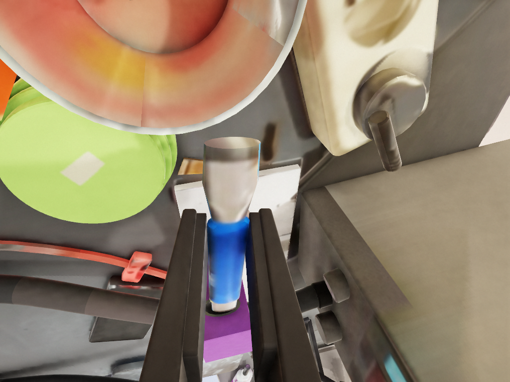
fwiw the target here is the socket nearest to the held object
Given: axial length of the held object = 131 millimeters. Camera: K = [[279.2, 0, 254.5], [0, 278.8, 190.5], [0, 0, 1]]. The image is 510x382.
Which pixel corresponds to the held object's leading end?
(224, 307)

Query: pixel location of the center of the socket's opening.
(220, 305)

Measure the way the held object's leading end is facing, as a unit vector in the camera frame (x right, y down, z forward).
[-0.10, 0.60, 0.79]

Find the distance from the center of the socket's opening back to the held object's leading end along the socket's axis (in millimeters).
2

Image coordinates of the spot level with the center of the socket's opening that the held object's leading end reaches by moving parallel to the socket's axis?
(224, 309)

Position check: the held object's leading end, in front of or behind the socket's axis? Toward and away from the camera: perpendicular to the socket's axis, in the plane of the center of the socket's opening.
in front

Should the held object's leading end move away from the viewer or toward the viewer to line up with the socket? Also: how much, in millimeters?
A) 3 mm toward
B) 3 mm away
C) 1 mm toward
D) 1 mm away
B

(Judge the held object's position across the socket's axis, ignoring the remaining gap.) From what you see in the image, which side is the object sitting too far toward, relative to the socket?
The right

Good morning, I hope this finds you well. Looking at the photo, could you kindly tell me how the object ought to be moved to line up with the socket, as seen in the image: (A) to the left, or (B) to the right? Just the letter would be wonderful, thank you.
A

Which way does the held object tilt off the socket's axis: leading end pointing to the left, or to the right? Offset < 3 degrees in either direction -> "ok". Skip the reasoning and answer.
left

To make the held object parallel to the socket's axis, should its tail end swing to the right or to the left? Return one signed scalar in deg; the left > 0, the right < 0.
4

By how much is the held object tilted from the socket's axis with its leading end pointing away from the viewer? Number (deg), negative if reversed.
13

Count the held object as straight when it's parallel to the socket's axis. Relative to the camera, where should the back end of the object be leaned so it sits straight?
Away from the camera

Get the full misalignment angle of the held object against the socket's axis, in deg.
14
